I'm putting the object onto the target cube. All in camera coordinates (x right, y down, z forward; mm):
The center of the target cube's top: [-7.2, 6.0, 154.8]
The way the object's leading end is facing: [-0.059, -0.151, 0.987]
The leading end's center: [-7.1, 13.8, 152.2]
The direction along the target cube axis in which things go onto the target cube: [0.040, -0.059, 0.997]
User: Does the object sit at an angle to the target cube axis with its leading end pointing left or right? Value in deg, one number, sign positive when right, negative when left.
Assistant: -6
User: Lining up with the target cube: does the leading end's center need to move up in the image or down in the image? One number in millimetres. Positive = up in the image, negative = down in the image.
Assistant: 7.6
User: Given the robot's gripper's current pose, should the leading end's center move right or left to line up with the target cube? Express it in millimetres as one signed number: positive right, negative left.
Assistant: -0.2
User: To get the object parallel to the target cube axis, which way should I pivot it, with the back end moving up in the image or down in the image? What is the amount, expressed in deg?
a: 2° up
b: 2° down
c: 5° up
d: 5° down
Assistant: c
